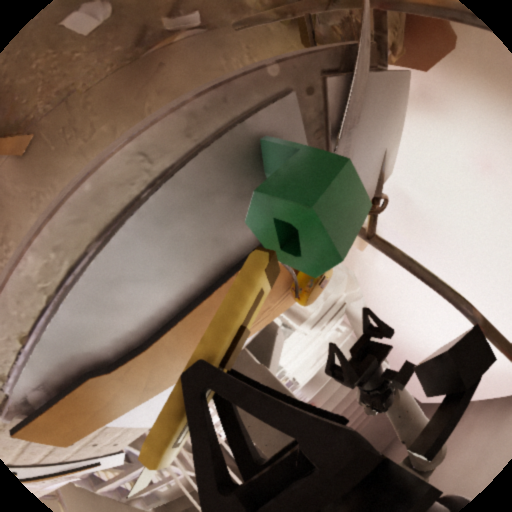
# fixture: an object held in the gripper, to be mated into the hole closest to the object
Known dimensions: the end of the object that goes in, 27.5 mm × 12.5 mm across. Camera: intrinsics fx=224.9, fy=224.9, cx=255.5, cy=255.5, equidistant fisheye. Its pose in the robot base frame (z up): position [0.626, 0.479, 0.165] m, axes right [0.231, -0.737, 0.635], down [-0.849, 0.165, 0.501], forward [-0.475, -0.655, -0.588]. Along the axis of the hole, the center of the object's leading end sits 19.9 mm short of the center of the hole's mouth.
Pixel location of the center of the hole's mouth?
(288, 239)
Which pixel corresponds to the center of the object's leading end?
(269, 259)
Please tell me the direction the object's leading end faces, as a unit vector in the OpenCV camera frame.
[0.44, -0.77, 0.46]
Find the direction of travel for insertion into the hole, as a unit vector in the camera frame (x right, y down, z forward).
[0.60, -0.70, 0.38]
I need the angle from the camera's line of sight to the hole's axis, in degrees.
59°
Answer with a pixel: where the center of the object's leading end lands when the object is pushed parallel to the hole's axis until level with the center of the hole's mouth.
(286, 238)
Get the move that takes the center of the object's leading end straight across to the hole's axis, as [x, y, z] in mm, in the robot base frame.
[-0.1, -0.5, 1.5]
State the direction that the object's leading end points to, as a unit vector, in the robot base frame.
[0.54, -0.76, -0.37]
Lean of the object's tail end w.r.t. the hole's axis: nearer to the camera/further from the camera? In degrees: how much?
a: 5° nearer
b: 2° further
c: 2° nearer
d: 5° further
a
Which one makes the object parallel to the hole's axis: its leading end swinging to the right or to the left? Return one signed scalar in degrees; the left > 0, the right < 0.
-9
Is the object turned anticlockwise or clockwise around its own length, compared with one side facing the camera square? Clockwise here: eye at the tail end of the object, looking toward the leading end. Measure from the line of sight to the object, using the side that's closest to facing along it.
Anticlockwise
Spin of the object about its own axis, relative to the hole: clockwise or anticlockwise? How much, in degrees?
Clockwise, 1°
